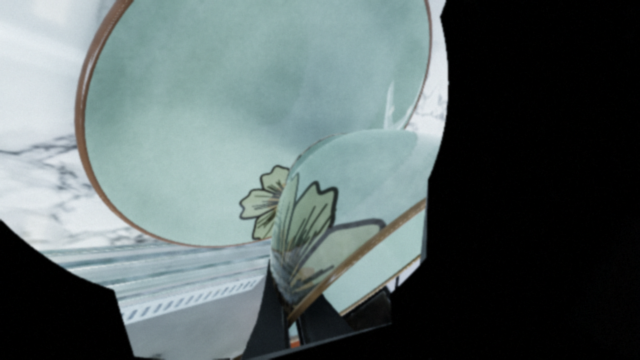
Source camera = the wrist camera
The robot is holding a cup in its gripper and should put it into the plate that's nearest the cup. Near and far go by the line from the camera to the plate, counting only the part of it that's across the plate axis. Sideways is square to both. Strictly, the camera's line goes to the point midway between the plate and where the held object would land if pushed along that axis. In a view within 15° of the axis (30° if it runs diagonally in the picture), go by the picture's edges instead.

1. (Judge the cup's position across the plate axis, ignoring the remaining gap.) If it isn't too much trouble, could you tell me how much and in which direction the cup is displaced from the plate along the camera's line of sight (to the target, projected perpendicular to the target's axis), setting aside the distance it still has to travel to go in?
4.4 mm away from the camera

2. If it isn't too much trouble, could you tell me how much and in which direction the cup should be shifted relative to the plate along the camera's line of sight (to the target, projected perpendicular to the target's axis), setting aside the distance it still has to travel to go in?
4.4 mm toward the camera

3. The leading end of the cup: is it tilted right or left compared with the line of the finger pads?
left

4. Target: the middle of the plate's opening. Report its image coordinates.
(303, 147)

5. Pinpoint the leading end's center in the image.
(323, 168)

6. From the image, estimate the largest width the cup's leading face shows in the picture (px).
87 px

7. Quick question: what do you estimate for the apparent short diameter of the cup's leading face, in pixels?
47 px

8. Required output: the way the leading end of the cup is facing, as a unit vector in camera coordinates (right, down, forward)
[-0.53, -0.68, 0.51]

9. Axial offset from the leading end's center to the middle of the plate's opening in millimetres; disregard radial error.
18.5 mm

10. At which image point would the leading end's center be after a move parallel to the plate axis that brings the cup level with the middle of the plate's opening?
(308, 148)

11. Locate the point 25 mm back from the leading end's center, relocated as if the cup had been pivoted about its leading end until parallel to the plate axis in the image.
(347, 198)
